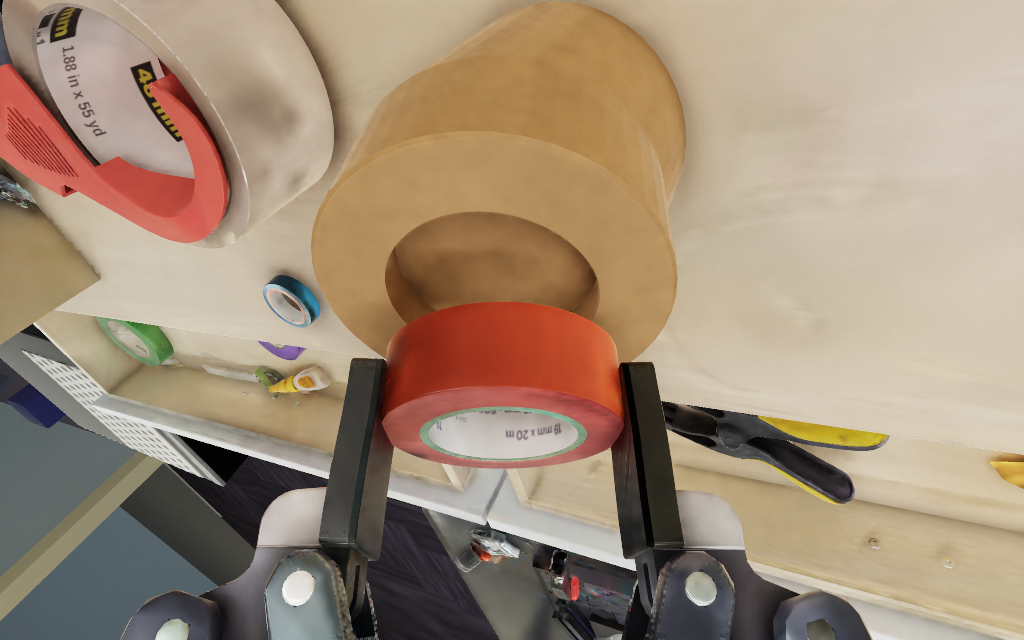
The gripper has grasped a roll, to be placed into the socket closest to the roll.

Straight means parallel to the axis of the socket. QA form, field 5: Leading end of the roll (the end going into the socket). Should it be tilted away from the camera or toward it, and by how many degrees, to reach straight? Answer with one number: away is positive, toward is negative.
10°
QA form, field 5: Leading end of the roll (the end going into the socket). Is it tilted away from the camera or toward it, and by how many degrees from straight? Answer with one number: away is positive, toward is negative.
-10°
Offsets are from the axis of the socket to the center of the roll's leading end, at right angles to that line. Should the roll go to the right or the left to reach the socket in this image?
The left
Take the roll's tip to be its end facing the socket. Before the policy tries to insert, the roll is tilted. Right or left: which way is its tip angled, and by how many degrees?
Left, 7 degrees
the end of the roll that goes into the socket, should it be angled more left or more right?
right
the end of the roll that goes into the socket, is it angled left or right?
left
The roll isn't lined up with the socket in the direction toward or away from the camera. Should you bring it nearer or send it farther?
Nearer
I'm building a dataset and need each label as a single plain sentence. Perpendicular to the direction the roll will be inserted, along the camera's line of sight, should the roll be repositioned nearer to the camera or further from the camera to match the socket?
It should be repositioned nearer to the camera.
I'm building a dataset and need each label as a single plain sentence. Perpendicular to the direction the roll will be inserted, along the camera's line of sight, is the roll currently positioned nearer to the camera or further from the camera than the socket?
It is positioned further from the camera.
